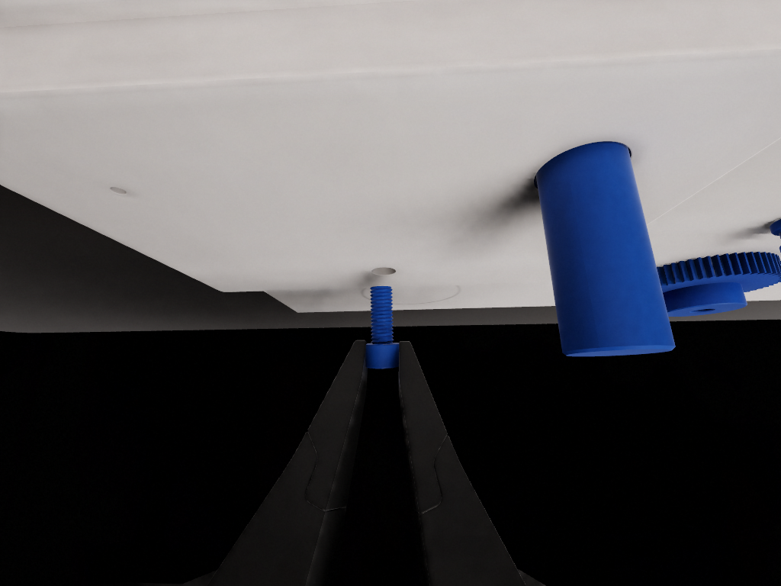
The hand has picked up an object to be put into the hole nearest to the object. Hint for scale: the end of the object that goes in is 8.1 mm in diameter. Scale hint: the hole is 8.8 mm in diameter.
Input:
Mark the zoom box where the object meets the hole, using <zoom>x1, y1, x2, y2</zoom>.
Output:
<zoom>320, 250, 450, 380</zoom>
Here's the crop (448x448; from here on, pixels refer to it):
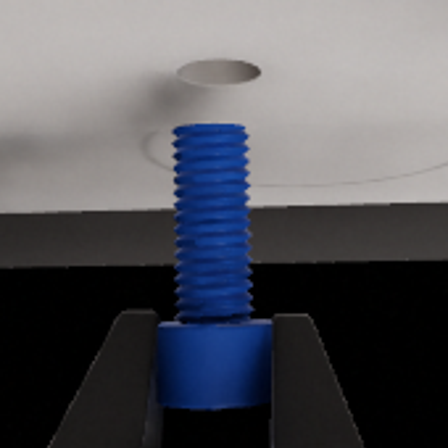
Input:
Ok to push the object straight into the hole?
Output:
Not yet. Swing the object's tail end 9 deg closer to the camera, pivoting on its leading end. Shift the object 0.1 cm right and 0.3 cm farther from the camera. Then push it straight in.
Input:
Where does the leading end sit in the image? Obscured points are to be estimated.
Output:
(210, 128)
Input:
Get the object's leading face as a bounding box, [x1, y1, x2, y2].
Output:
[171, 123, 249, 132]
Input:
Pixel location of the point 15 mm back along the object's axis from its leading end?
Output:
(213, 271)
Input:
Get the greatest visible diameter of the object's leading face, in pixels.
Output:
78
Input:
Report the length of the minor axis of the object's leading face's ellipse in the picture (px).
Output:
9
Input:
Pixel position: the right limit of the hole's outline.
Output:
(260, 73)
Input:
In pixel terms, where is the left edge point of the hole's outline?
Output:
(177, 74)
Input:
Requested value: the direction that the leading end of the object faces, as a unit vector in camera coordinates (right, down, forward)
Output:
[-0.02, -0.99, 0.10]
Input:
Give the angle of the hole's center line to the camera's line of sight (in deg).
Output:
71
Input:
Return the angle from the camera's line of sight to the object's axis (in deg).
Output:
83
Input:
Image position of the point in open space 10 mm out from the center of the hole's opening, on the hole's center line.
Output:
(219, 162)
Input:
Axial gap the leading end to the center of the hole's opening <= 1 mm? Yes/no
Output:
no
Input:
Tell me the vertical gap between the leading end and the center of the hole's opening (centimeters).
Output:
0.7
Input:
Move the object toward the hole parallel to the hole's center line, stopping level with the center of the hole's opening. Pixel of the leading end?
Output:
(210, 65)
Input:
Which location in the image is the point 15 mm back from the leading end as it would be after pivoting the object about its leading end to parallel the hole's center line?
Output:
(211, 269)
